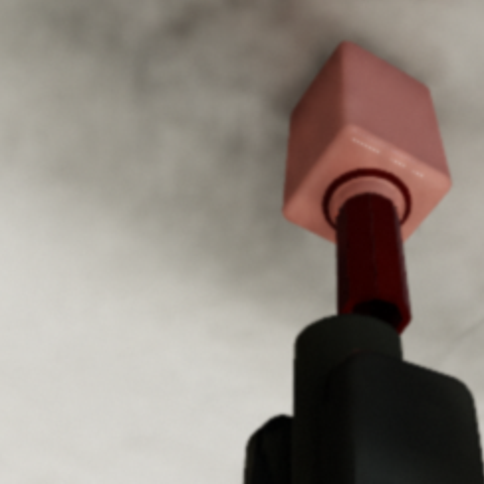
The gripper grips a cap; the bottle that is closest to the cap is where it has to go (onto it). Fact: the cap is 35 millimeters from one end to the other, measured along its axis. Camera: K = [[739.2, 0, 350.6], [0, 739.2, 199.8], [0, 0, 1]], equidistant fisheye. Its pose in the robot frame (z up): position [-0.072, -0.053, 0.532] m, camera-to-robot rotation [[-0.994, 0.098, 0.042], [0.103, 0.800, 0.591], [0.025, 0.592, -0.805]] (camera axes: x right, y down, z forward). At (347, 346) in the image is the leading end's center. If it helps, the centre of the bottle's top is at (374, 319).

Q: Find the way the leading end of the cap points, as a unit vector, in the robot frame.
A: [0.00, -0.09, -1.00]
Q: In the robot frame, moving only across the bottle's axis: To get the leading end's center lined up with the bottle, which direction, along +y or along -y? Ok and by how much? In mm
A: 4.5 mm +y
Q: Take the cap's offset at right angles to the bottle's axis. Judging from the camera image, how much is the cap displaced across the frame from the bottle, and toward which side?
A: 4.6 mm toward the left
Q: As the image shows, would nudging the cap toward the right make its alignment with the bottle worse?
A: No
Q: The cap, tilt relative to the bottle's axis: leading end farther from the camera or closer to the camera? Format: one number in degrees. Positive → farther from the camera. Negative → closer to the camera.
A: -5
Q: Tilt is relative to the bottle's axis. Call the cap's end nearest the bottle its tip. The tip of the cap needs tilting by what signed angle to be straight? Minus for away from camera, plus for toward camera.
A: -5°
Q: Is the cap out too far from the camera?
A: No
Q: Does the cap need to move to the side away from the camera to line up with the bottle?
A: Yes
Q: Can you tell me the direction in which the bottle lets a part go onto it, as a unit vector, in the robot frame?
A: [0.00, 0.00, -1.00]
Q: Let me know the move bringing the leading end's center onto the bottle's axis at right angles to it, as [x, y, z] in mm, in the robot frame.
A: [-4.3, 4.5, 0.0]
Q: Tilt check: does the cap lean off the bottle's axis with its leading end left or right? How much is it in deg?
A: 0°
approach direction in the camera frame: [-0.02, -0.59, 0.81]
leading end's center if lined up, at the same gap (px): (377, 362)
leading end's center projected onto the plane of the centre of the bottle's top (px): (346, 302)
